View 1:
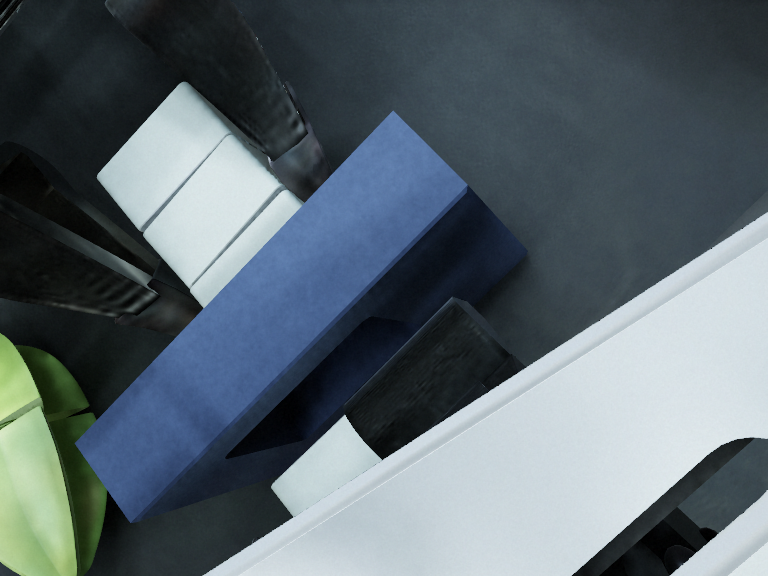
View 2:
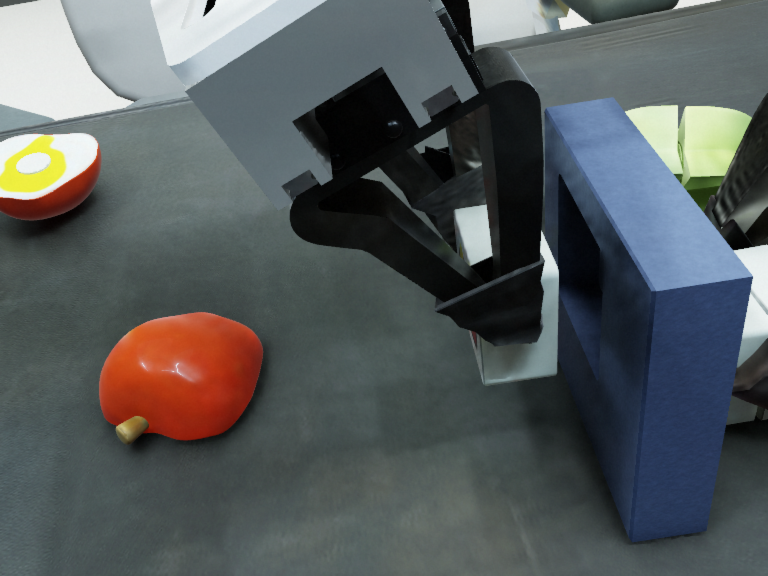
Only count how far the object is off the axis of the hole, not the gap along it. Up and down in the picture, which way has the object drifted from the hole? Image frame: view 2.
Down

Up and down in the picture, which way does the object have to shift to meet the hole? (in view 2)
Up

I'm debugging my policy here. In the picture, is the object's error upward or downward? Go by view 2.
Downward

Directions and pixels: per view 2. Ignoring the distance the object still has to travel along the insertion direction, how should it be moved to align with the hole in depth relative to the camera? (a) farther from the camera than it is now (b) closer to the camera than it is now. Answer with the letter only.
b

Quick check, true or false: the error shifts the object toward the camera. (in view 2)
False
